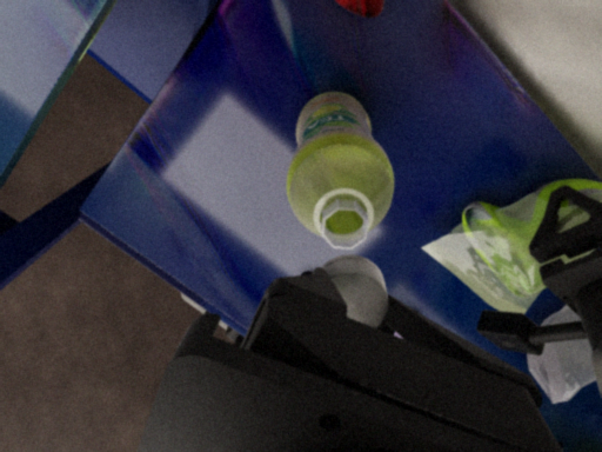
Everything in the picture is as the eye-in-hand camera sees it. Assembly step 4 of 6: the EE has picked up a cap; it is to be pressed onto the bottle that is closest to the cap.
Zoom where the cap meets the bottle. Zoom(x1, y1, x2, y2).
zoom(260, 140, 460, 340)
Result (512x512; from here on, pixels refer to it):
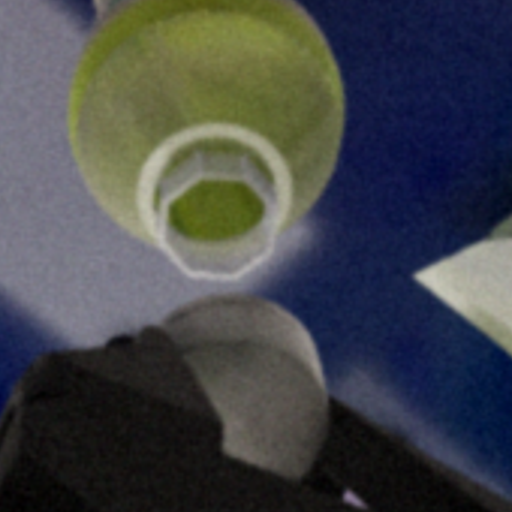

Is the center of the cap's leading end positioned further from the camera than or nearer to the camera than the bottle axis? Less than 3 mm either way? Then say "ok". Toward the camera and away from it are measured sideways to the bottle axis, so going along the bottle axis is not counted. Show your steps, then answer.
Leading end at [228, 374], bottle at [217, 227]
Gap along the axis ≈ 33.7 mm
Pushed straight on, it lands at [219, 278]
Its miss has a component of 51.4 px further from the camera
Scale that way ≈ 4.48 px/mm
Offset = 51.4 / 4.48 = 11.5 mm
So: Further

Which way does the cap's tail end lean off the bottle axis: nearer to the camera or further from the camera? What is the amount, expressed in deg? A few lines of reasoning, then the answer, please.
If it were straight, the cap would be seen about 34° from end-on
It's seen about 30° from end-on
Its tail end leans 34 - 30 = 4° nearer to the camera, so its leading end points further from the camera
So: Nearer, 4°
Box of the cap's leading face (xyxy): [139, 293, 319, 450]
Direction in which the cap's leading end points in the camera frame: [0.06, -0.37, 0.93]
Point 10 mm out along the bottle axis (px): [219, 251]
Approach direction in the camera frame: [0.05, -0.44, 0.90]
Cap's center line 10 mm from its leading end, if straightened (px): [231, 408]
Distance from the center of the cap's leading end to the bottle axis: 11.5 mm
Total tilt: 4°
